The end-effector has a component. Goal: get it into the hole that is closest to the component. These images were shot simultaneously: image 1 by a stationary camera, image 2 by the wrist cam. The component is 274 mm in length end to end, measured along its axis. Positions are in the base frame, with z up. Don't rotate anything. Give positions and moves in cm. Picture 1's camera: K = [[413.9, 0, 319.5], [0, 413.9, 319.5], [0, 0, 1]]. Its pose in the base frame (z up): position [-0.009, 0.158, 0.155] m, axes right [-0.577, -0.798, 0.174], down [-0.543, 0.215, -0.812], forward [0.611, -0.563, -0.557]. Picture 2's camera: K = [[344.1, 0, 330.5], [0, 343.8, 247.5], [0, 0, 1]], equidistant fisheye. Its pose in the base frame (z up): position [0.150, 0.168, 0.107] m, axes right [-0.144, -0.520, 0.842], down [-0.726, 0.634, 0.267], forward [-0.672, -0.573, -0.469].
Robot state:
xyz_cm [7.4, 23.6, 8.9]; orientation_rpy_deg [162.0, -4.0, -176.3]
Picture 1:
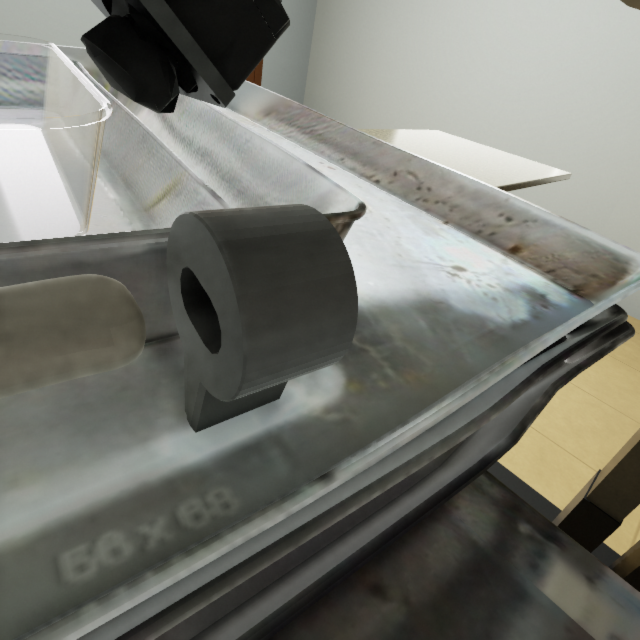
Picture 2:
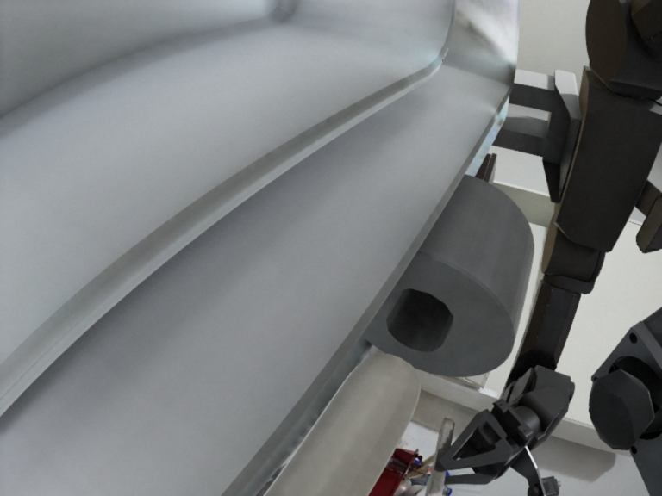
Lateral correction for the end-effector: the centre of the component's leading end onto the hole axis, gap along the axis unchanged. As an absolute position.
[7.1, 23.6, 8.8]
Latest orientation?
[162.0, -4.0, -176.3]
